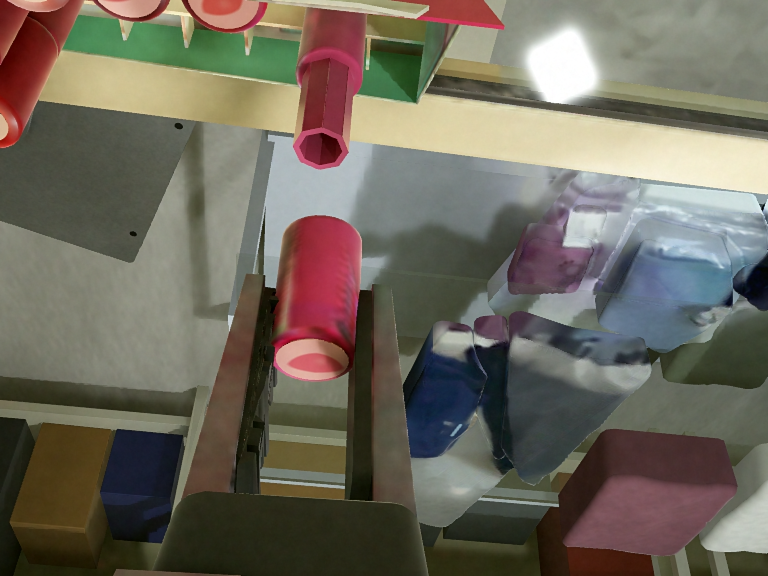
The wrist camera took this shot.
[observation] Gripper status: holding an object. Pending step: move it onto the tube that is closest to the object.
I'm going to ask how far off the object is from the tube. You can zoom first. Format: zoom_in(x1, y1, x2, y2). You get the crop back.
zoom_in(90, 0, 500, 410)
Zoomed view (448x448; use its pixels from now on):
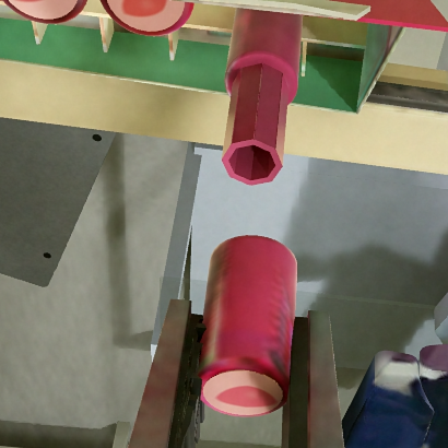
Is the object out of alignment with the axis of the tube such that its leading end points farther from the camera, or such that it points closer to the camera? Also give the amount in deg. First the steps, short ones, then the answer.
If it were straight, the object would be seen about 48° from end-on
It's seen about 48° from end-on
Its back end leans 48 - 48 = 0°
Final answer: 0 degrees
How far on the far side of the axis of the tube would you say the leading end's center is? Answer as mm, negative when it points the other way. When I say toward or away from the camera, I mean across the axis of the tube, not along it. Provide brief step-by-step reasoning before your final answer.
Leading end at (253, 263), tube at (252, 163)
Gap along the axis ≈ 27.0 mm
Pushed straight on, it lands at (263, 170)
Its miss has a component of 6.2 px farther from the camera
Scale that way ≈ 3.57 px/mm
Offset = 6.2 / 3.57 = 1.7 mm
Final answer: +1.7
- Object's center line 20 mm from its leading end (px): (246, 346)
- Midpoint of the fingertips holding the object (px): (246, 348)
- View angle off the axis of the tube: 41 degrees
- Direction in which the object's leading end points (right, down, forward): [0.02, -0.78, 0.62]
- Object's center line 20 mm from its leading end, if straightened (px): (245, 345)
